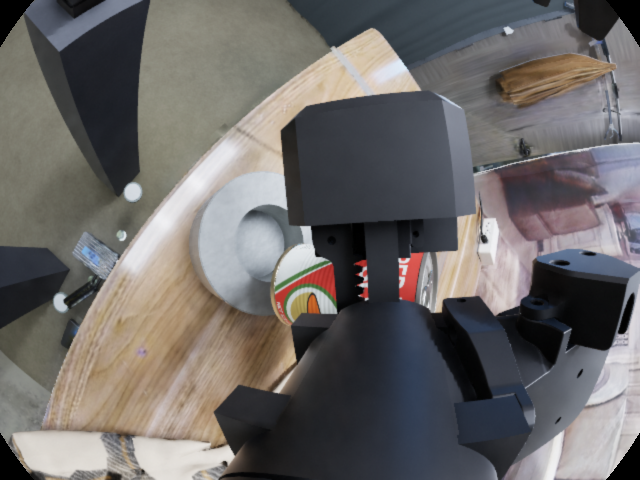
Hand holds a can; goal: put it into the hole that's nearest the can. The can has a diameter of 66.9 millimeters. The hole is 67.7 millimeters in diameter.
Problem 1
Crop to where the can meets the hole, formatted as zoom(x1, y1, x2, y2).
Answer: zoom(180, 130, 470, 420)
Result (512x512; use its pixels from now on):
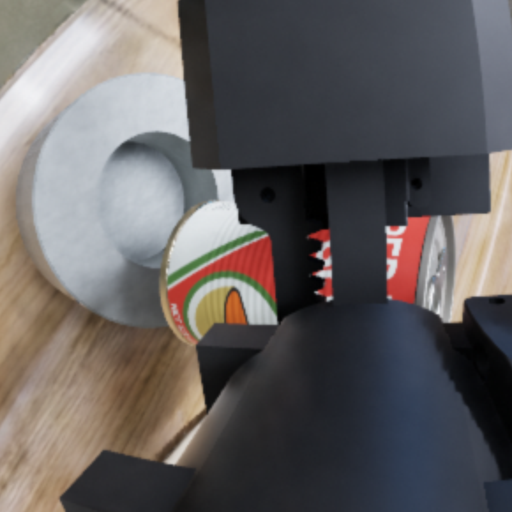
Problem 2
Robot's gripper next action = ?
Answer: Tilt the can's tail end 19 deg closer to the camera, pivoting on its leading end. Shift the can 33.4 mm up in the image and 13.5 mm closer to the camera. Then push it straight in.
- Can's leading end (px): (211, 274)
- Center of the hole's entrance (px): (161, 199)
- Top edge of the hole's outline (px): (167, 132)
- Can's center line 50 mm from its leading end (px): (311, 287)
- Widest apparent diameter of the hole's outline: 137 px
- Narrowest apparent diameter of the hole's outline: 121 px
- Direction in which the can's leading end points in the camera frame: [-0.83, -0.01, 0.56]
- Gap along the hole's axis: 29.0 mm
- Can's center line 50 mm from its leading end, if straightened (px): (285, 287)
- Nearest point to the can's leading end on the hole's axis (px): (190, 197)
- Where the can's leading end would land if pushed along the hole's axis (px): (180, 267)
